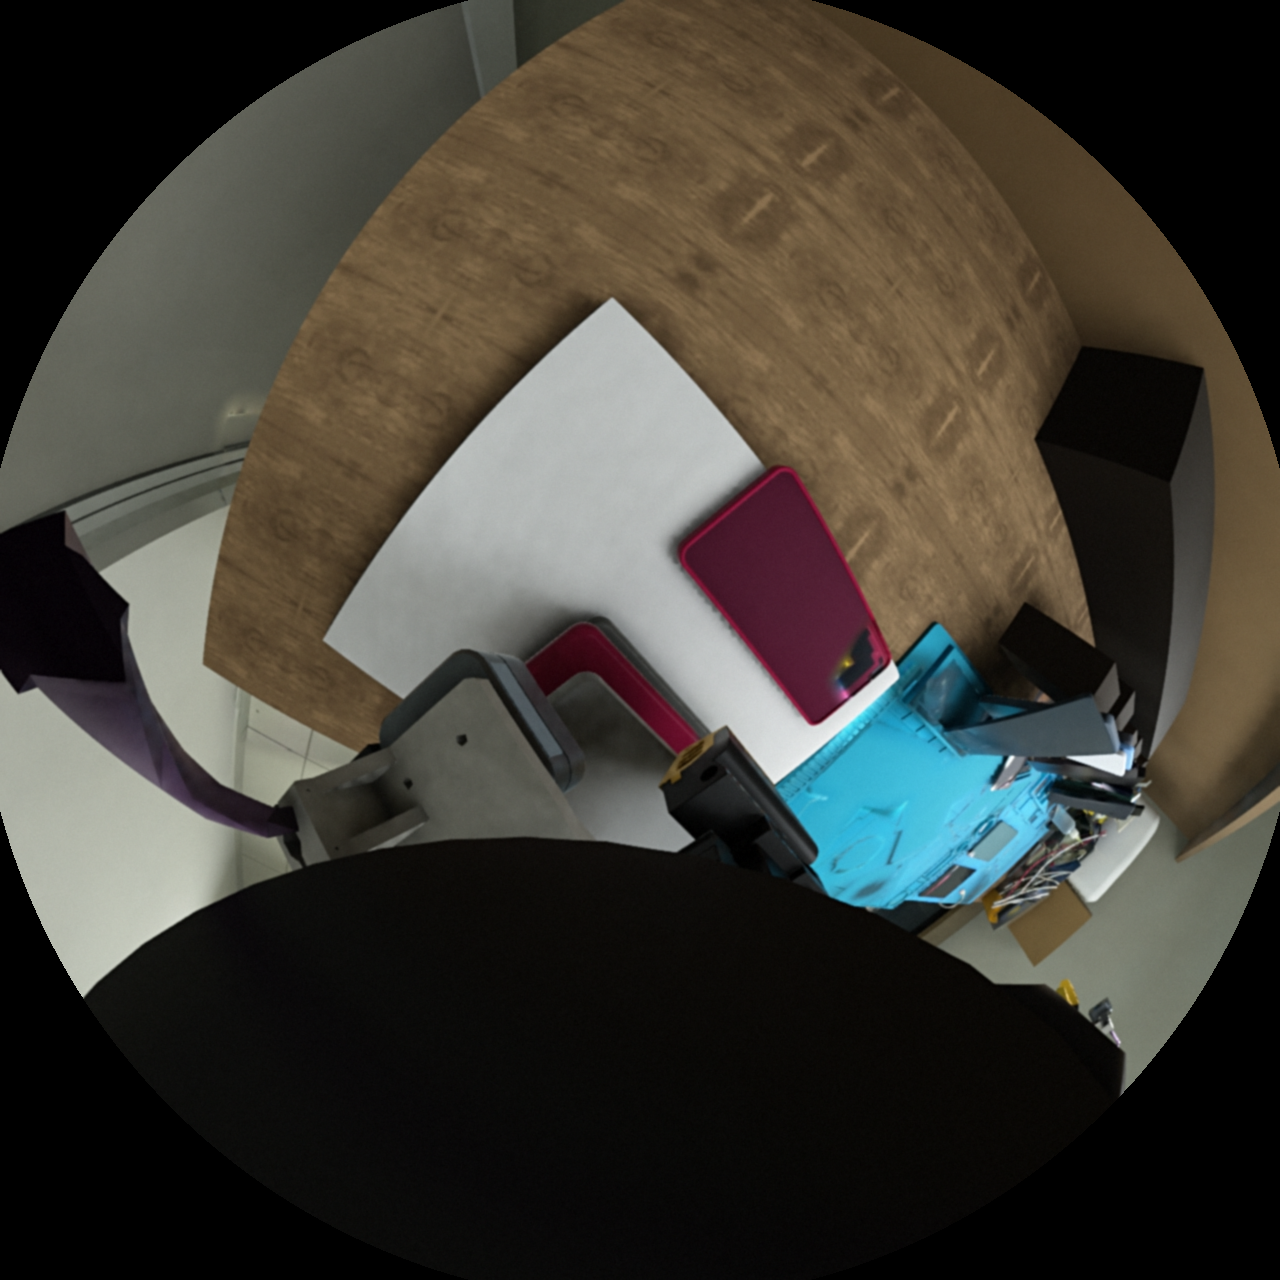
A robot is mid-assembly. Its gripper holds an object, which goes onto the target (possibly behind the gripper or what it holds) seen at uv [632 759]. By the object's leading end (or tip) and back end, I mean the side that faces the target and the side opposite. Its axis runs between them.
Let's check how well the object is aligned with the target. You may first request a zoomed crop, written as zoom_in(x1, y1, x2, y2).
zoom_in(340, 440, 920, 1020)
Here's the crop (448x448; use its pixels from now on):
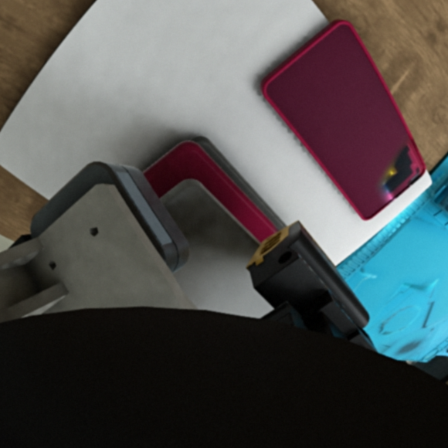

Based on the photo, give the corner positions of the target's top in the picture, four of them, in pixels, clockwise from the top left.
[108, 208], [192, 142], [315, 271], [248, 312]

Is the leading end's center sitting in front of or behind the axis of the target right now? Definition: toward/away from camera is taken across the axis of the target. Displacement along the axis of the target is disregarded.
In front

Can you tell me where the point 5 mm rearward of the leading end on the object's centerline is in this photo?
[222, 285]

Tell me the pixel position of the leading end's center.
[220, 279]

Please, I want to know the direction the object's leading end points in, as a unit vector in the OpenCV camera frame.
[-0.26, -0.45, 0.85]

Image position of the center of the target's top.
[226, 247]

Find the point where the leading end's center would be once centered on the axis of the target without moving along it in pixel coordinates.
[235, 285]

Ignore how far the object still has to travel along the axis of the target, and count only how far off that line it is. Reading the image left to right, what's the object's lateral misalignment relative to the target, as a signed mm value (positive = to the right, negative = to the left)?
-8 mm

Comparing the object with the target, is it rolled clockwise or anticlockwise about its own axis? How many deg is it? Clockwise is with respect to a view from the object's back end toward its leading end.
1° clockwise

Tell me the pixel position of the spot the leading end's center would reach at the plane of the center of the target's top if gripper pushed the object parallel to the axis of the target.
[212, 241]

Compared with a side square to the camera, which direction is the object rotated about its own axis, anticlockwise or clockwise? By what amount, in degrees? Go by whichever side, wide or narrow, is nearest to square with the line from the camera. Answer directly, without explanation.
24° anticlockwise

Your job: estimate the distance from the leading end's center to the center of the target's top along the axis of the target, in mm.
35

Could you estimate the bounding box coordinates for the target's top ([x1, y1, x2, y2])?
[108, 142, 315, 312]

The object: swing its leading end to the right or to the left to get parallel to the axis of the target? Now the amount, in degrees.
5° right

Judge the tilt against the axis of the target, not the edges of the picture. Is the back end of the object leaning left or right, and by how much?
Right, 5°
